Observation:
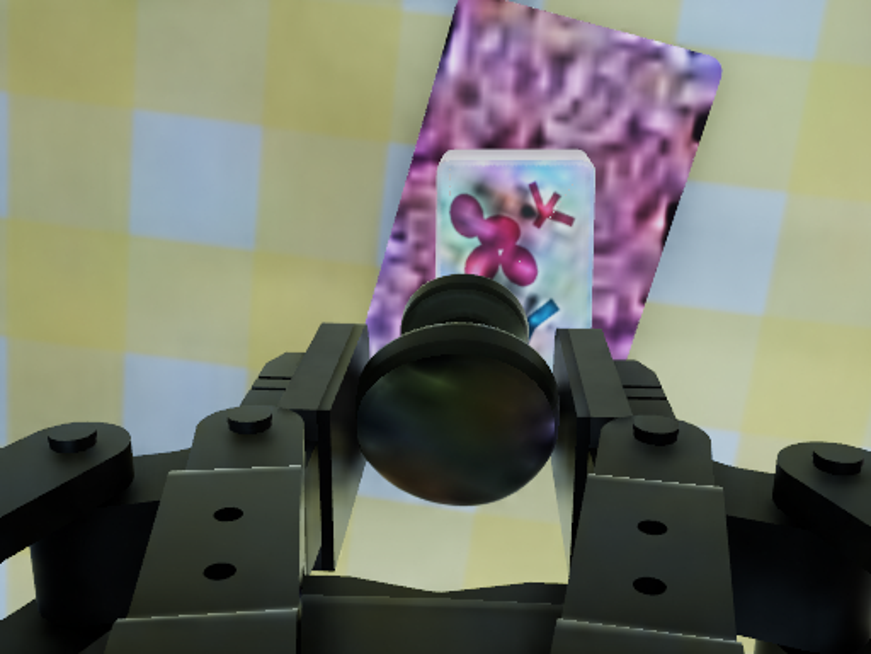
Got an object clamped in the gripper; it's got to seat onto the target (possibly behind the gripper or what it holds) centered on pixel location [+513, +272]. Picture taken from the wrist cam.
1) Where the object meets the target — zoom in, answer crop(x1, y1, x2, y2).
crop(210, 100, 650, 540)
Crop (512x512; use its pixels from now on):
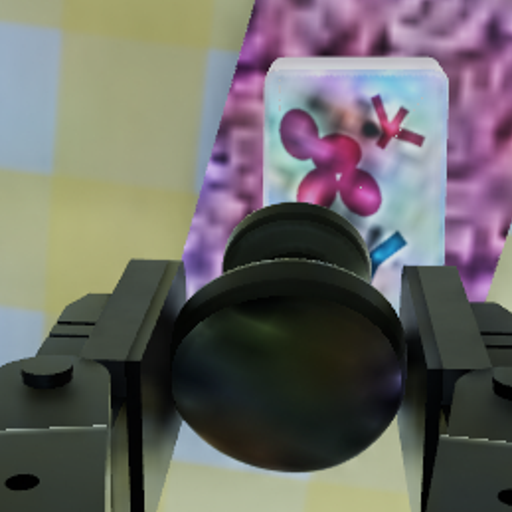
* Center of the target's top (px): (353, 200)
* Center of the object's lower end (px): (297, 262)
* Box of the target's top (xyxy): [261, 70, 450, 323]
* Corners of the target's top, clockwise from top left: (261, 70), (450, 70), (441, 323), (263, 320)
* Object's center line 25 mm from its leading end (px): (291, 376)
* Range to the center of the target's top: 20.2 cm
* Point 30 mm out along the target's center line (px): (356, 246)
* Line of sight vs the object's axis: 35 deg
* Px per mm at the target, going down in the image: 5.9
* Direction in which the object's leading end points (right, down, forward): [0.05, -0.57, 0.82]

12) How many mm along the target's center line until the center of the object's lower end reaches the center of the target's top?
Unclear when looking along the axis: about 13 to 34 mm. A side view would settle it.
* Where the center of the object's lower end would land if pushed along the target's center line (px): (303, 211)
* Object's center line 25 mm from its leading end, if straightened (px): (290, 317)

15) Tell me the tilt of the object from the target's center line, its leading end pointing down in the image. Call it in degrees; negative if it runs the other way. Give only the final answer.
-19

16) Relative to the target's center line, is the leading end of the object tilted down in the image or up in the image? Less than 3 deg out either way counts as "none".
Up

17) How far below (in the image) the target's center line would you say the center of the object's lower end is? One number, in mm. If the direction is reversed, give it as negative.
2

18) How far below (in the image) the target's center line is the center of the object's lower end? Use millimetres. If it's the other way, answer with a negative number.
2
